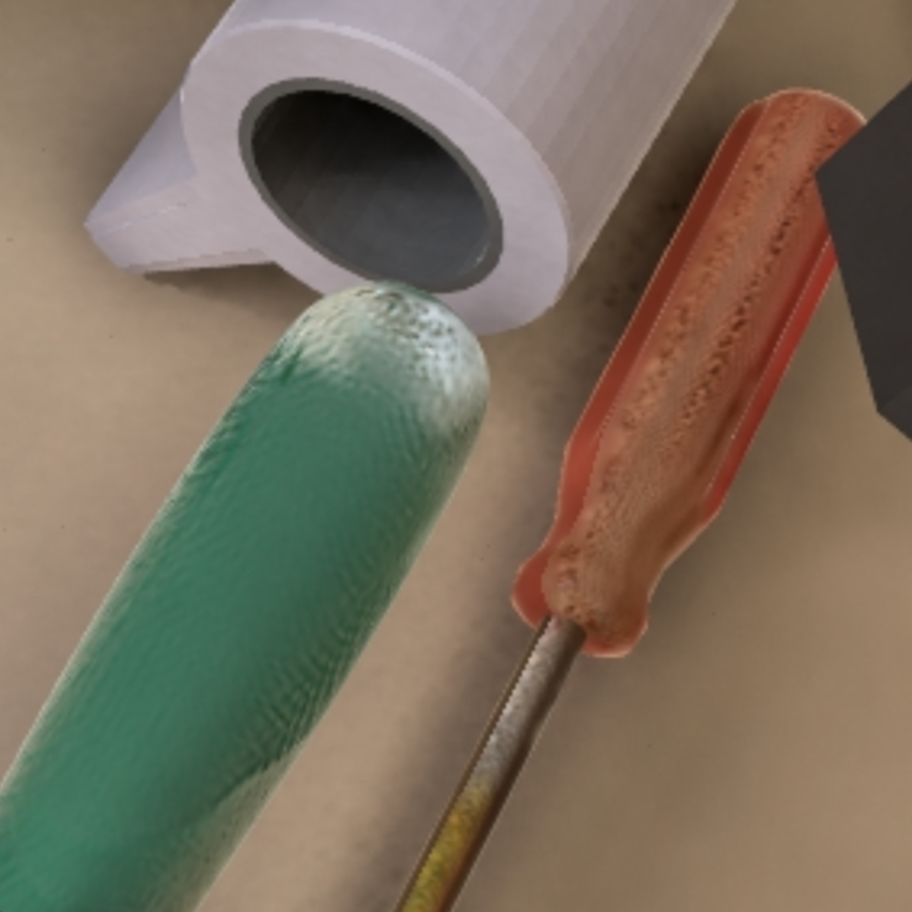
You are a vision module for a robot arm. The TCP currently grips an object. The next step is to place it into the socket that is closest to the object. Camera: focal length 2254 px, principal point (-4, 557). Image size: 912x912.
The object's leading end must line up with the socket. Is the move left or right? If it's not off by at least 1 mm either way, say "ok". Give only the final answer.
left

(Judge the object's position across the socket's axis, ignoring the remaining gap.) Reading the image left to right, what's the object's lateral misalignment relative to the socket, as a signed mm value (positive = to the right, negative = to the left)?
+10.8 mm

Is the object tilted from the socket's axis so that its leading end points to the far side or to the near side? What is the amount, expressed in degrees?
4° to the near side

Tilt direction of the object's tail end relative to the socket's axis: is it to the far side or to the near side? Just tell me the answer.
far side

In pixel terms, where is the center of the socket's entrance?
(368, 190)

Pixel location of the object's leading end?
(429, 309)

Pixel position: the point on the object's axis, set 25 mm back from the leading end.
(298, 523)

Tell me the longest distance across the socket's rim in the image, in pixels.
264

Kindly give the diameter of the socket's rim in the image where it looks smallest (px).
151

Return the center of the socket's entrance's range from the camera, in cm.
21.8 cm

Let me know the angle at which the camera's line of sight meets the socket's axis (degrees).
56

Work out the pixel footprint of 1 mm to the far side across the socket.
6.1

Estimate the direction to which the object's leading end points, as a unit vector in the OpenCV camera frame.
[0.53, -0.80, 0.30]

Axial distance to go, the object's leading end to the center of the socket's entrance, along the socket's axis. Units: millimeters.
7.7 mm

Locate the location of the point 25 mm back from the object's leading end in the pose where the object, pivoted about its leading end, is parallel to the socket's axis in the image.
(301, 516)

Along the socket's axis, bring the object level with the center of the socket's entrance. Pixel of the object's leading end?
(466, 250)
